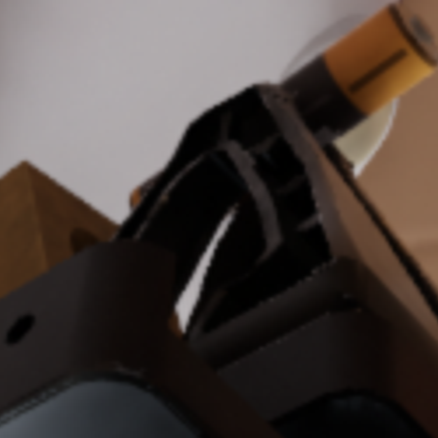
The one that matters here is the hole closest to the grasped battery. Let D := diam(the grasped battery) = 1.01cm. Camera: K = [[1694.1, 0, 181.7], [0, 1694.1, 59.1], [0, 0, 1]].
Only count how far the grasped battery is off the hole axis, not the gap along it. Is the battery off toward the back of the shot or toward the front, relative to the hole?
Toward the back

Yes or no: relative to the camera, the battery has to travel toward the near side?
Yes
